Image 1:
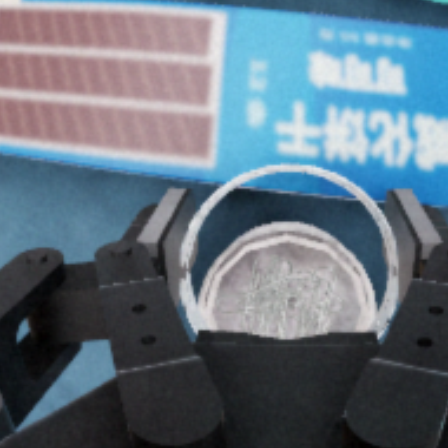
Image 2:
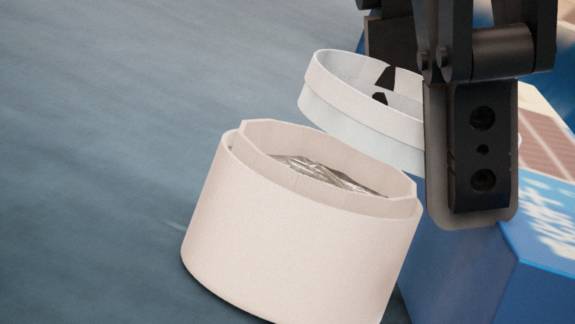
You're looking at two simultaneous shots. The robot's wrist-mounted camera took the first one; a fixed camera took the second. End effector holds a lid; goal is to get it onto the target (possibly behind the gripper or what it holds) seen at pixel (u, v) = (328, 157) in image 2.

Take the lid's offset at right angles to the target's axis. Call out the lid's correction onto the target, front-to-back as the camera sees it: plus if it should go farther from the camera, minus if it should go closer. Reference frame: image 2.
-4.6 mm

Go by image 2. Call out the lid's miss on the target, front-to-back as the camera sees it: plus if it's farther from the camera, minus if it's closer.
+4.6 mm

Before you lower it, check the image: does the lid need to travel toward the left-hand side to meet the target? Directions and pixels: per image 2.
Yes

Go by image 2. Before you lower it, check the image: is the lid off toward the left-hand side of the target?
No

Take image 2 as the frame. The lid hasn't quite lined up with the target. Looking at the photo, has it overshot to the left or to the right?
It has overshot to the right.

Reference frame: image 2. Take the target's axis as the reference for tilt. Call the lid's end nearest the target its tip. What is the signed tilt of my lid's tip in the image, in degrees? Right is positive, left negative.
-2°
